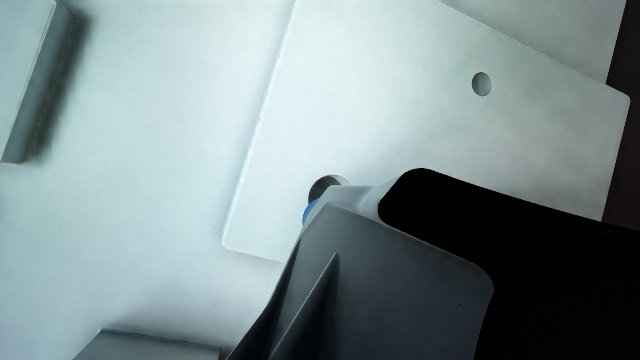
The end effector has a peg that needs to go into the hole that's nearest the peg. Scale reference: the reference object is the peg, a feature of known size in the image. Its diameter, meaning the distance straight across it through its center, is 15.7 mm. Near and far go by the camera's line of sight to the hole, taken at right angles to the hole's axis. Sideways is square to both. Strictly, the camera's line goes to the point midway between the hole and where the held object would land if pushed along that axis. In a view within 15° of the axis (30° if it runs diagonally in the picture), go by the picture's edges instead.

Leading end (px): [325, 220]
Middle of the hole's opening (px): [332, 199]
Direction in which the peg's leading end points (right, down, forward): [-0.25, 0.05, 0.97]
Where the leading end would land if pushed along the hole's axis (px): [324, 219]
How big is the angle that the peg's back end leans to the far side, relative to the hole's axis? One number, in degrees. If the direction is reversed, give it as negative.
0
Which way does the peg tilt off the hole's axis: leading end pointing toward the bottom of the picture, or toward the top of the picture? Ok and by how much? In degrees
4° down
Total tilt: 4°
